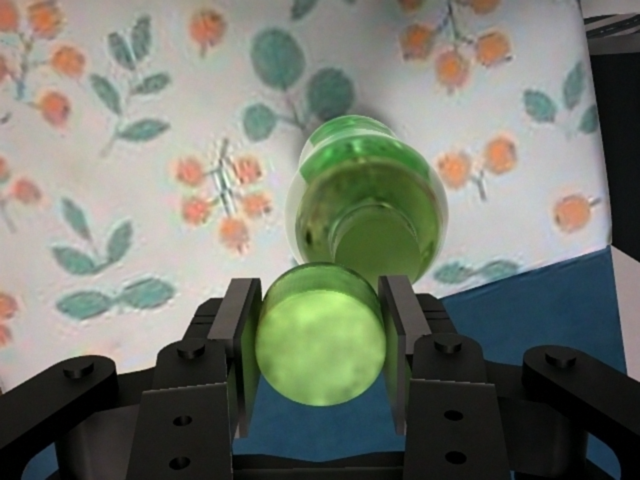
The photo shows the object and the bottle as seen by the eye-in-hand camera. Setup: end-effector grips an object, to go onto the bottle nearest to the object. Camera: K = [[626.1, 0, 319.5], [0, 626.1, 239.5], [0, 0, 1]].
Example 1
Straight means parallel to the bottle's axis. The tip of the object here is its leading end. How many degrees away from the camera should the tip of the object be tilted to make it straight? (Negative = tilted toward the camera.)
3°
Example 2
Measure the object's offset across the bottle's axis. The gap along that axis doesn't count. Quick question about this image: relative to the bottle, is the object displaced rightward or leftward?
It's displaced leftward.
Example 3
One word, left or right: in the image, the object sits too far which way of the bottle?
left
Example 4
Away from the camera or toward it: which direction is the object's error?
Away from the camera.
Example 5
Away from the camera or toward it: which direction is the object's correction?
Toward the camera.
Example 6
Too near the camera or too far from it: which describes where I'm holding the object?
Too far from it.
